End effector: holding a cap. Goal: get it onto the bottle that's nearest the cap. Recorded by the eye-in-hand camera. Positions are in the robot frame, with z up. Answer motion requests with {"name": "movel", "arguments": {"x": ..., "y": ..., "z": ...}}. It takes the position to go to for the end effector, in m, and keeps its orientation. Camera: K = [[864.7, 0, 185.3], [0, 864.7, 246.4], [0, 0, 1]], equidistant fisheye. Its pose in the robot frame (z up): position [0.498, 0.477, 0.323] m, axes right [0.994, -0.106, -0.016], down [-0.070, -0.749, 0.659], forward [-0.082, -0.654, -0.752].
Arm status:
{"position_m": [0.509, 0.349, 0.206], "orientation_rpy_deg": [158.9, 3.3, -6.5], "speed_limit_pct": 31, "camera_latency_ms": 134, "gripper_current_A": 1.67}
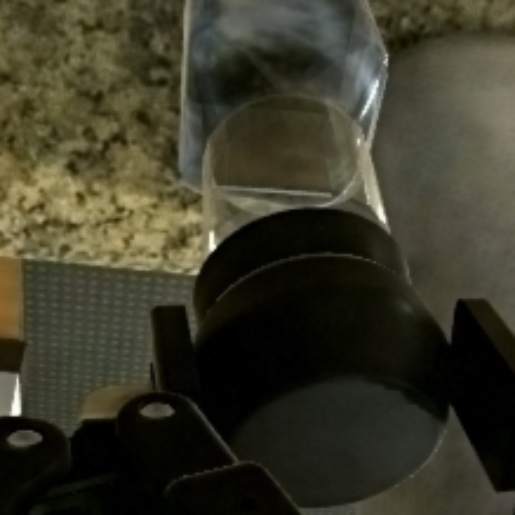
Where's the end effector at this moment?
[0.509, 0.349, 0.206]
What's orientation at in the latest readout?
[158.9, 3.3, -6.5]
